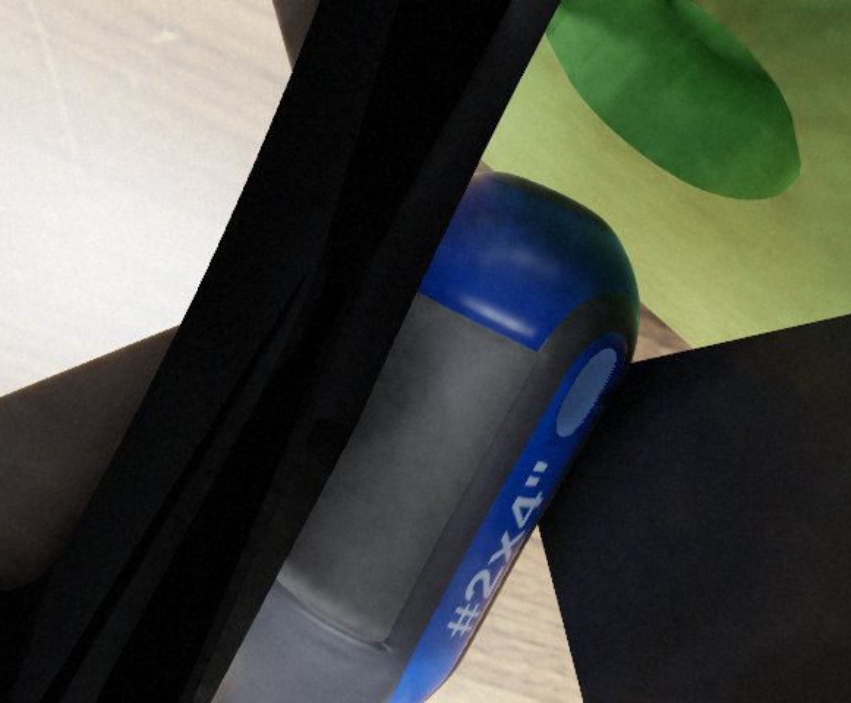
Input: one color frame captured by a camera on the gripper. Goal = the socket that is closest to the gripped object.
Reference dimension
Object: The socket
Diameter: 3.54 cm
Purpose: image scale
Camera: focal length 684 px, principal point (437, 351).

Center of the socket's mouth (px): (659, 94)
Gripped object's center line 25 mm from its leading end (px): (461, 377)
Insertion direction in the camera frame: [0.66, -0.75, -0.03]
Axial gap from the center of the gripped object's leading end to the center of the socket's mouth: 15.6 mm
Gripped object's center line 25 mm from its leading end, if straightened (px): (419, 353)
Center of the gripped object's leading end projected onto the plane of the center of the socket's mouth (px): (645, 92)

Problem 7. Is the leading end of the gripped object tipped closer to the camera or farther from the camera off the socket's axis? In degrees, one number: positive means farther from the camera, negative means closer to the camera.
-9

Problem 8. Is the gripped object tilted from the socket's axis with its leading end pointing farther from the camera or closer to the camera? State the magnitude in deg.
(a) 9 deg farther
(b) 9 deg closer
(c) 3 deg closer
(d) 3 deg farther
b

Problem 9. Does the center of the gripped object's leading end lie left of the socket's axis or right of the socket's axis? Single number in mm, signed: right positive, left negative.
-1.4

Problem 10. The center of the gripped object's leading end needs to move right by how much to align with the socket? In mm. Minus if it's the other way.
+1.4

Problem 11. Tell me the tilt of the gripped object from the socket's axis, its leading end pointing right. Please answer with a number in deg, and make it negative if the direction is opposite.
-14

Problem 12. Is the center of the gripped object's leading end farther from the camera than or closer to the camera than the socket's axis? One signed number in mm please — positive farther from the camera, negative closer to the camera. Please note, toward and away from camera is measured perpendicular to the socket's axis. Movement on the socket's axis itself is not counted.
+2.2

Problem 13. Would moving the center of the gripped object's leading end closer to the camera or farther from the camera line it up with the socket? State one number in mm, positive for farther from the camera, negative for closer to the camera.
-2.2
